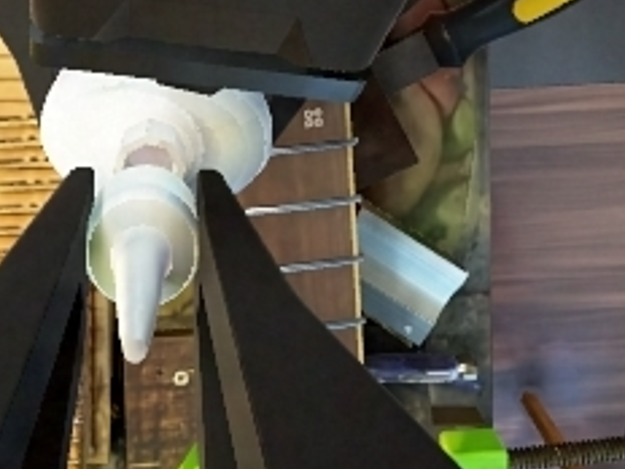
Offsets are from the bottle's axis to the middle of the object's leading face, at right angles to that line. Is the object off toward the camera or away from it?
away
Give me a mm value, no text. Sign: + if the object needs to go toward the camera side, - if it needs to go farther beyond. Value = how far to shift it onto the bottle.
2.2
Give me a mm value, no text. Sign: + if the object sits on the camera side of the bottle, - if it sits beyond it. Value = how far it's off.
-2.2
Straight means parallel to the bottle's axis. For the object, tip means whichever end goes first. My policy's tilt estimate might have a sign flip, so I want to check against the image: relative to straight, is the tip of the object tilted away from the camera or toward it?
The tip is tilted away from the camera.
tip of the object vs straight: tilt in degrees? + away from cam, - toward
+8°
